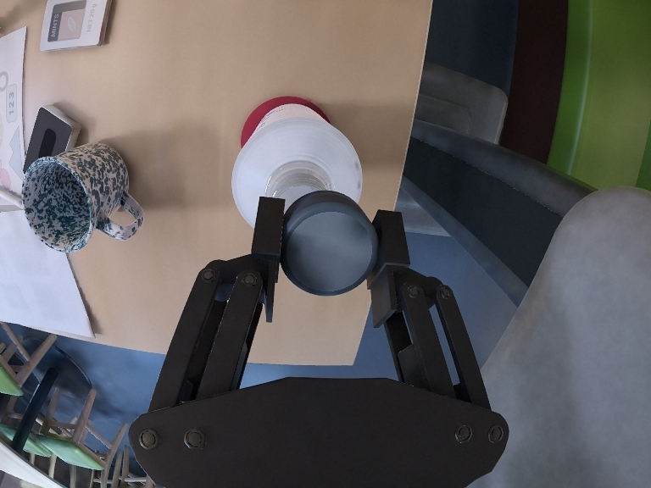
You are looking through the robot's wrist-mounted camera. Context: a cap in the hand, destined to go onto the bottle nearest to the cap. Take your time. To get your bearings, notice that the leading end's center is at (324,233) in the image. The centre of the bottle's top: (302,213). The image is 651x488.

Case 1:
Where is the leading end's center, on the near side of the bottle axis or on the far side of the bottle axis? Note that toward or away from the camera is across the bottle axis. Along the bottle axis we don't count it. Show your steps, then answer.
Leading end at (324,233), bottle at (302,213)
Gap along the axis ≈ 17.2 mm
Pushed straight on, it lands at (318,214)
Its miss has a component of 4.6 px to the far side
Scale that way ≈ 2.35 px/mm
Offset = 4.6 / 2.35 = 2.0 mm
=> Far side
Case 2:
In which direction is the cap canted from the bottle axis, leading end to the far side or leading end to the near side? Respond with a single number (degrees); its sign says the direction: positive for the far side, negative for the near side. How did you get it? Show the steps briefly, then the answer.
Leading end at (324,233)
10 mm back along its center line: (327,244)
If it were straight, that would be at (327,247)
The difference has a component of 3.6 px to the near side
At about 2.77 px/mm, that's 3.6 / 2.77 = 1.3 mm
Its back end leans asin(1.3 / 10) = 7° that way, so its leading end points to the far side
=> 7
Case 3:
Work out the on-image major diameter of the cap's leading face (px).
89
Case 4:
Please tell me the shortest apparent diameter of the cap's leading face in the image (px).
83
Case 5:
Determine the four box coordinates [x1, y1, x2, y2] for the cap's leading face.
[279, 189, 367, 274]
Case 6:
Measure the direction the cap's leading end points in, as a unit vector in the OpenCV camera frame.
[-0.10, -0.36, 0.93]
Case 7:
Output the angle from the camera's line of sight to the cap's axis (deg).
20
